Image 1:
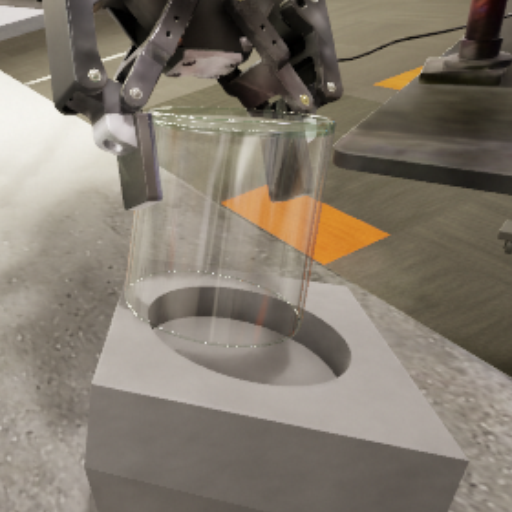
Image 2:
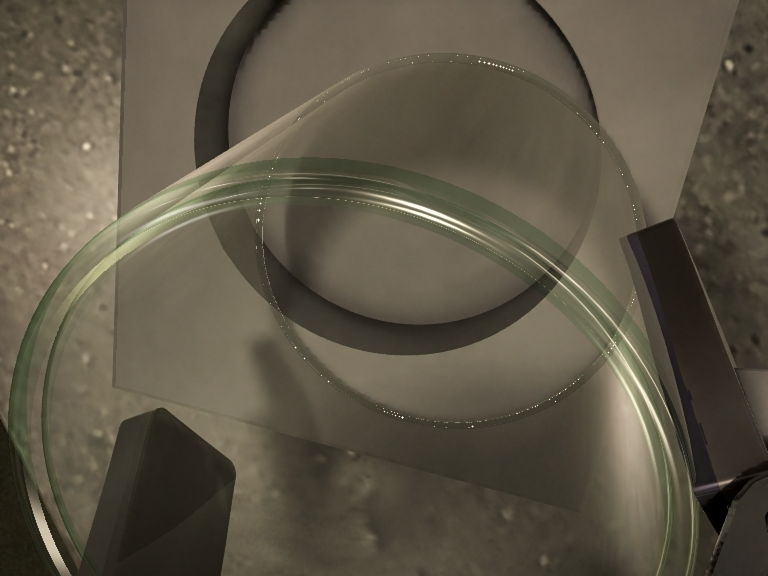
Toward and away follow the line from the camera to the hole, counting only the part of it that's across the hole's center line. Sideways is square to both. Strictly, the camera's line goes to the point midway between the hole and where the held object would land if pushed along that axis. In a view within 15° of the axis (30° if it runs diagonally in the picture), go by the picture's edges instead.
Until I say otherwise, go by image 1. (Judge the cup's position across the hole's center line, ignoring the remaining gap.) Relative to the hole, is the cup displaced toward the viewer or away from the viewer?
Away from the viewer
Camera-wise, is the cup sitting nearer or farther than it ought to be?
farther
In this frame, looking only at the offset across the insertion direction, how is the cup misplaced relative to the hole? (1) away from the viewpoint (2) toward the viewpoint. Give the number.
1
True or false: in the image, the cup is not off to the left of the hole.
False
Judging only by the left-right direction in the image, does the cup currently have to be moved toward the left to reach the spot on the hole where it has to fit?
No
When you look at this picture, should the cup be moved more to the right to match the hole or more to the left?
right
